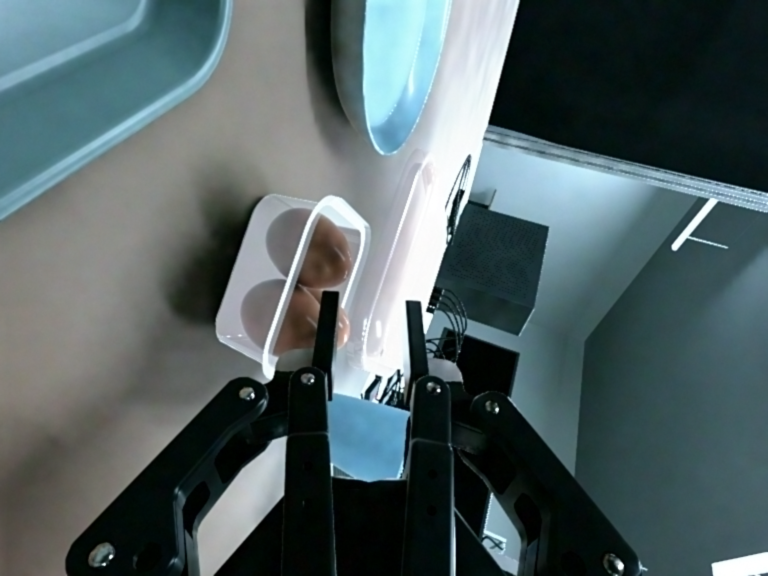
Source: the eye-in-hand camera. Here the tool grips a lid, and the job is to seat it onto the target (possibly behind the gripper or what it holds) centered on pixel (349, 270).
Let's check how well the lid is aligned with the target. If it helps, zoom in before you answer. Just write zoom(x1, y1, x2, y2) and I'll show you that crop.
zoom(150, 30, 540, 420)
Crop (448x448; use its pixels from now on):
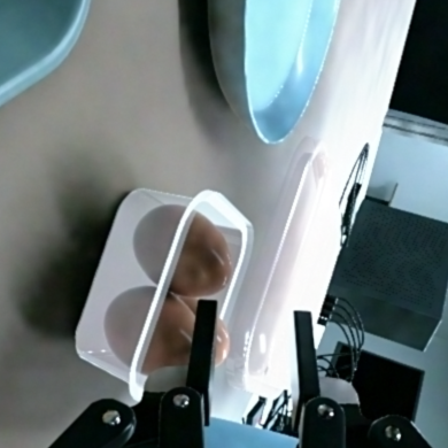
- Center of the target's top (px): x=229, y=275
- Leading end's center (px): x=286, y=282
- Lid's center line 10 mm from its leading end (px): x=307, y=287
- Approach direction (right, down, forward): [-0.93, -0.31, 0.20]
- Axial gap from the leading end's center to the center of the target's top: 29.4 mm
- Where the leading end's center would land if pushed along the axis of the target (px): x=225, y=262
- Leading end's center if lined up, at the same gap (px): x=286, y=295
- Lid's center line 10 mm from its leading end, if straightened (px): x=307, y=289
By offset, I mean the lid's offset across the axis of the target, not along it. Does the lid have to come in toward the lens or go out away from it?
out
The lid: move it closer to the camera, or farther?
Farther
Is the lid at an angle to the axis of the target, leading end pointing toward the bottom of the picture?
Yes
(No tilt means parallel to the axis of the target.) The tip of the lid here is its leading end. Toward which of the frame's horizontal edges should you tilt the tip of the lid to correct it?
Toward the top edge
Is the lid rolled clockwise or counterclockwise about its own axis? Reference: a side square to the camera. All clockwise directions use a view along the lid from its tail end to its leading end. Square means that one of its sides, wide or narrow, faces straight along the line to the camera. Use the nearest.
Clockwise
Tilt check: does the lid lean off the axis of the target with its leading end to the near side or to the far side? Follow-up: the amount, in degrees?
Far side, 3°
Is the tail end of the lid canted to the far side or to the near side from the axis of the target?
Near side
